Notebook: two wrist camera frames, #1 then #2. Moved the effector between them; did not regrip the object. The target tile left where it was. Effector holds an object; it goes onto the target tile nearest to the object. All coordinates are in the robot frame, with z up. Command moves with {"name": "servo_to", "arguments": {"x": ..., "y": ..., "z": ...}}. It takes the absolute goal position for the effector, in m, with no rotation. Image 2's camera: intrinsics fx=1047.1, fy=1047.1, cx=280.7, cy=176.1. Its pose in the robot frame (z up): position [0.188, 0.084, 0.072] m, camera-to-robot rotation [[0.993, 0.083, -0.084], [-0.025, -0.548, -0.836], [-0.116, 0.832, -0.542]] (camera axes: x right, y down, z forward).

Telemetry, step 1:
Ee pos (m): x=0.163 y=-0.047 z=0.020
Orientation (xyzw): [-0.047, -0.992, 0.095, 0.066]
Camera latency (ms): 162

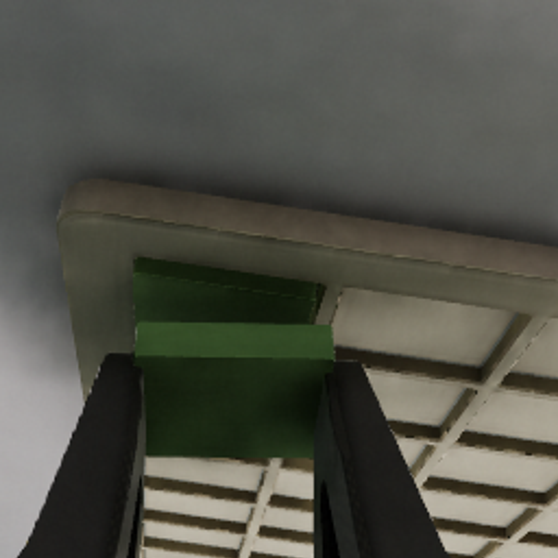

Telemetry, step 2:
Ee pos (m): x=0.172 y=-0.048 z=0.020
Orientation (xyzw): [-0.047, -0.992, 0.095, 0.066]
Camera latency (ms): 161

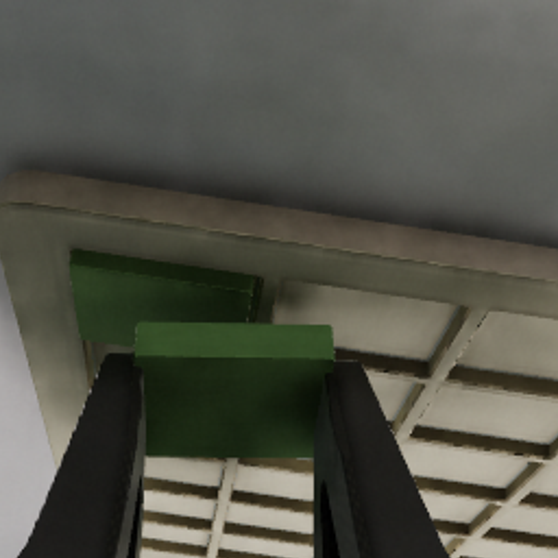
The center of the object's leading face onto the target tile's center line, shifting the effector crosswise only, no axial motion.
{"name": "servo_to", "arguments": {"x": 0.160, "y": -0.051, "z": 0.020}}

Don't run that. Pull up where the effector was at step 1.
x=0.163 y=-0.047 z=0.020

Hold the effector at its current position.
{"name": "servo_to", "arguments": {"x": 0.172, "y": -0.048, "z": 0.020}}
